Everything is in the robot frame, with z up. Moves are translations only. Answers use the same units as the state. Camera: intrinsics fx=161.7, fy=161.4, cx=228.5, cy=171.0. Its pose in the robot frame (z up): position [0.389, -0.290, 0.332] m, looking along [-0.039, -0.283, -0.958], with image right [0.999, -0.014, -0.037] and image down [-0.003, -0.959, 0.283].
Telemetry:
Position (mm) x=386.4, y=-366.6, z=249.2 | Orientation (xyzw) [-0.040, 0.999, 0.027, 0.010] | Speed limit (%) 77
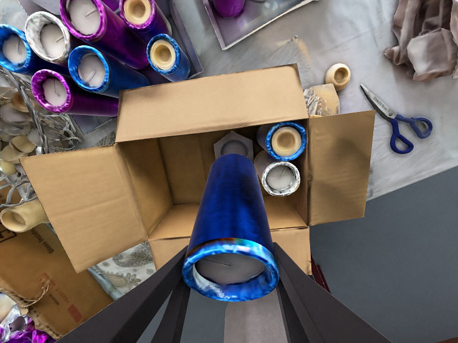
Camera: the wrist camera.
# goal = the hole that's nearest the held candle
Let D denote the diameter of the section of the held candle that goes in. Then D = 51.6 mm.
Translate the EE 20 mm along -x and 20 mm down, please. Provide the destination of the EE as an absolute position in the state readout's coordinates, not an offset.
x=366.4, y=-366.6, z=229.2
